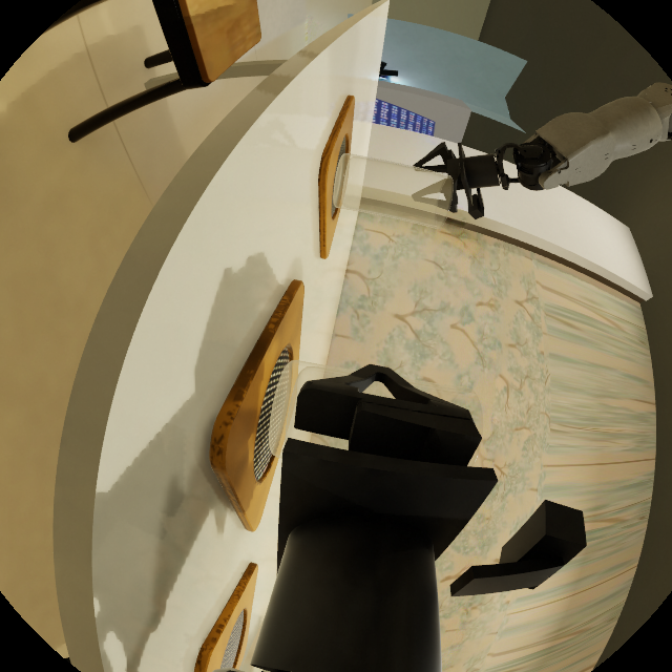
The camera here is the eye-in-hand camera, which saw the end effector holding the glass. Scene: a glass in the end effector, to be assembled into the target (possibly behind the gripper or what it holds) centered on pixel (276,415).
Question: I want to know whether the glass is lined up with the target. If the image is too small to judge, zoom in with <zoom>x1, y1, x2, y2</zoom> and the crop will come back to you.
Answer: <zoom>130, 280, 450, 600</zoom>
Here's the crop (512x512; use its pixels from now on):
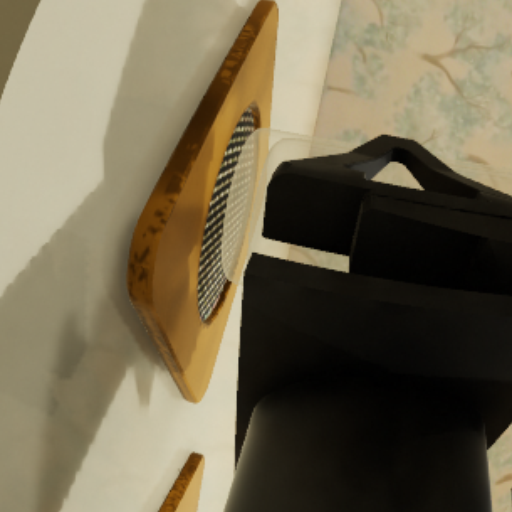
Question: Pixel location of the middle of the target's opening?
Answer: [233, 215]
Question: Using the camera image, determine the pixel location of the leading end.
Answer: [240, 203]
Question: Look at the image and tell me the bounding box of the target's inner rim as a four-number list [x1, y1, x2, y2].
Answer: [198, 106, 260, 322]
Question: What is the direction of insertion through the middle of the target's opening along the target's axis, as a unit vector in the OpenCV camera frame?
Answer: [-0.98, -0.19, 0.03]
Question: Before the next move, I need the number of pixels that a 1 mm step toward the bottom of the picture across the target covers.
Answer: 2.3
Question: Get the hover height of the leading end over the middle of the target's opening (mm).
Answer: 5.4 mm
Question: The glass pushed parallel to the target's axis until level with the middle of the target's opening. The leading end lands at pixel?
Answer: [227, 200]
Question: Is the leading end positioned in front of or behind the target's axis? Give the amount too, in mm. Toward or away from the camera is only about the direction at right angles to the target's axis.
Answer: Can't tell exactly from this view: probably between 33.0 mm in front and 15.0 mm in front. I'd look again from closer, or from another side.
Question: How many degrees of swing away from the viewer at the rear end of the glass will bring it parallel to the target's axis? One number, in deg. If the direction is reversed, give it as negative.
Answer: 1
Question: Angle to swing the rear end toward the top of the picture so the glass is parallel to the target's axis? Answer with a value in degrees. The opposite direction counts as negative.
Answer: -1
